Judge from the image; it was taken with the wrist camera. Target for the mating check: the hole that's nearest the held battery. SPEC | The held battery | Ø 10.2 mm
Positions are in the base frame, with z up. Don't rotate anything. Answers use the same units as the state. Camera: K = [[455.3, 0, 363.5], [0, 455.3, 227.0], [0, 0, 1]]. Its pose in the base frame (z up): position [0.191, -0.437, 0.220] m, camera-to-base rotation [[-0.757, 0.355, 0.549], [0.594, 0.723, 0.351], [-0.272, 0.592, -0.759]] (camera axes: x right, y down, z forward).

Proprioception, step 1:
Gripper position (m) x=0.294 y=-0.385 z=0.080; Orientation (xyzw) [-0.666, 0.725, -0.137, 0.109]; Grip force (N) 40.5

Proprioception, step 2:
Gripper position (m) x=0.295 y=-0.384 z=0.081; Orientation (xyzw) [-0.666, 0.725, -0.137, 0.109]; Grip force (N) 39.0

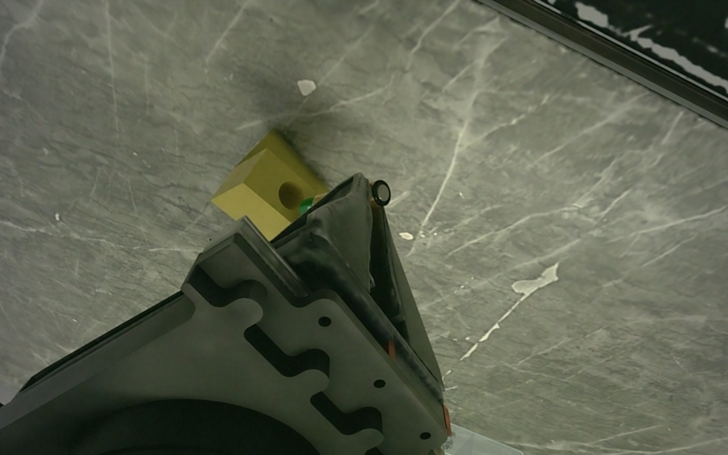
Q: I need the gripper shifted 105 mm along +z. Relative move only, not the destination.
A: x=0.000 y=0.000 z=0.105
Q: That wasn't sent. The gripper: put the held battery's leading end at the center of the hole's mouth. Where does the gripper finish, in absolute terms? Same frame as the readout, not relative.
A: x=0.301 y=-0.391 z=0.075
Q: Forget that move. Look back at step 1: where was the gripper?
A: x=0.294 y=-0.385 z=0.080
